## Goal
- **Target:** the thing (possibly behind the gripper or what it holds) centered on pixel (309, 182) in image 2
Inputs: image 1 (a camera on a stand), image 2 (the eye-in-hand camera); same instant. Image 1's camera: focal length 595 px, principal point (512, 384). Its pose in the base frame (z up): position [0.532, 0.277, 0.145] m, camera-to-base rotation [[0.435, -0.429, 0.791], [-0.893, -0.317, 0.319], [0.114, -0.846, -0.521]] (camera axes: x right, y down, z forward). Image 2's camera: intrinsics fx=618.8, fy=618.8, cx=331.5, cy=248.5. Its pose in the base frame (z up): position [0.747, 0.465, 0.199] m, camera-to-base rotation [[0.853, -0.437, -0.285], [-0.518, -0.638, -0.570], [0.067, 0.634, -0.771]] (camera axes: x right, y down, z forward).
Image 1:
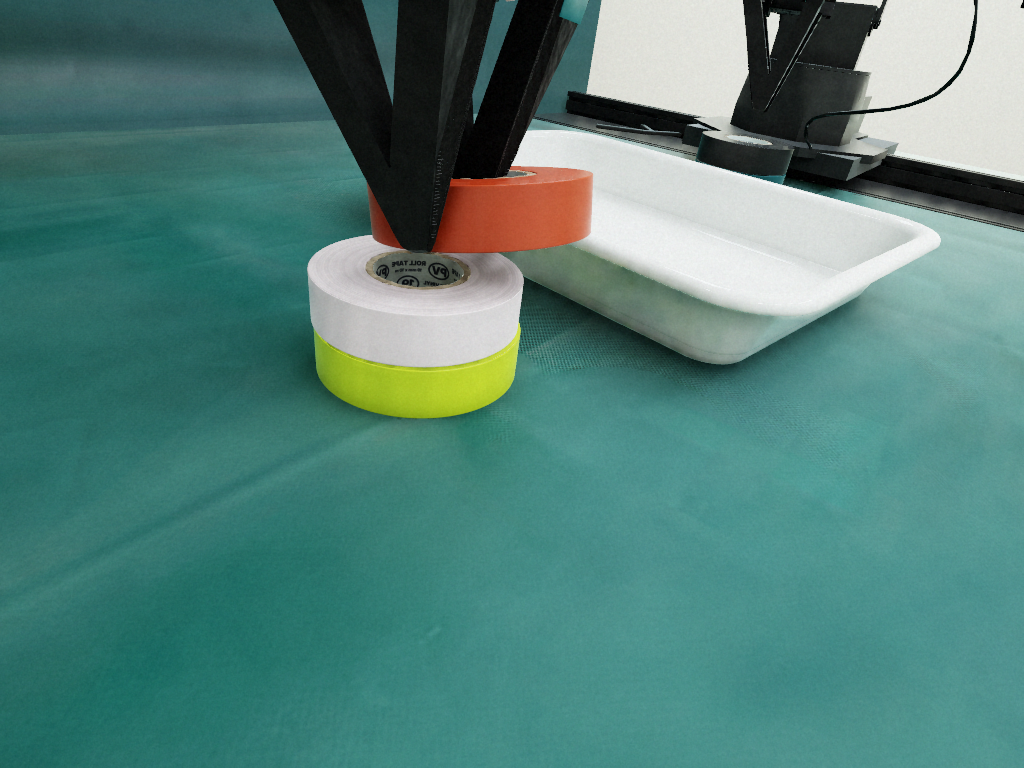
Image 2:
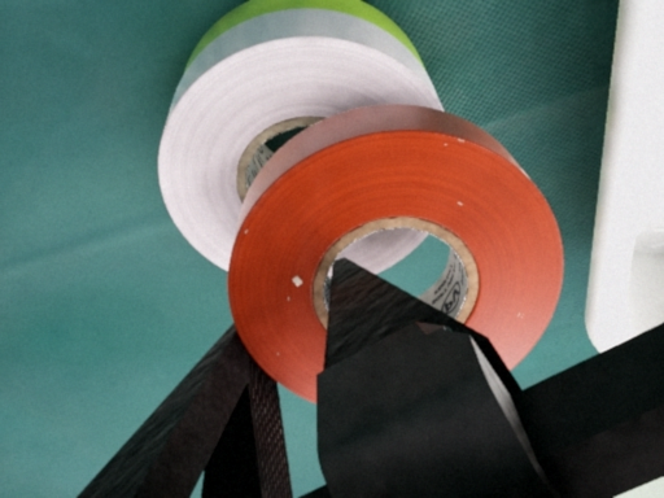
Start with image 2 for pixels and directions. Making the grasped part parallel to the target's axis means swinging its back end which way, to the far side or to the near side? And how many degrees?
11 deg to the far side
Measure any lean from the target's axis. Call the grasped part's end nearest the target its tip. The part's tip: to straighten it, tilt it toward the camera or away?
Toward, by 11°.
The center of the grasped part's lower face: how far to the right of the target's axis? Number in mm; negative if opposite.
16.9
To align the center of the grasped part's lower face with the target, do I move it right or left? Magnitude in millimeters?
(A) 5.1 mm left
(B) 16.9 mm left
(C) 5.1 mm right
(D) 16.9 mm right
B
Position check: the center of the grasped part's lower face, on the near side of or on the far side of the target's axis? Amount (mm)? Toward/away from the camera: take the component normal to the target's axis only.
13.4 mm to the far side
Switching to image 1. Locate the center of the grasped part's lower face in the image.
(482, 231)
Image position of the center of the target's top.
(418, 267)
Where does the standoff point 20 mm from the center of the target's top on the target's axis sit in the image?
(420, 212)
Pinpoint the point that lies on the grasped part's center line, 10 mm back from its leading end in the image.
(481, 201)
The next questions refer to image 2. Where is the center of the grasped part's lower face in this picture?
(386, 251)
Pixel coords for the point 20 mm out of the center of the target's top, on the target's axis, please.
(312, 230)
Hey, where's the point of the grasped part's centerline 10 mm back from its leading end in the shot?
(391, 271)
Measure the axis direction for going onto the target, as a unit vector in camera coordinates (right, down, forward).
[-0.07, -0.63, 0.77]
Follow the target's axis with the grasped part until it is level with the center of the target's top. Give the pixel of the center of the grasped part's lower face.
(378, 214)
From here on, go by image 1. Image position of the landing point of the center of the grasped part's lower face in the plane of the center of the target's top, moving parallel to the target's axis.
(478, 273)
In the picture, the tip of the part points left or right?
right
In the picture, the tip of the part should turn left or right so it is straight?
left
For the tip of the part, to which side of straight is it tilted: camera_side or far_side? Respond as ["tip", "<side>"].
["tip", "camera_side"]
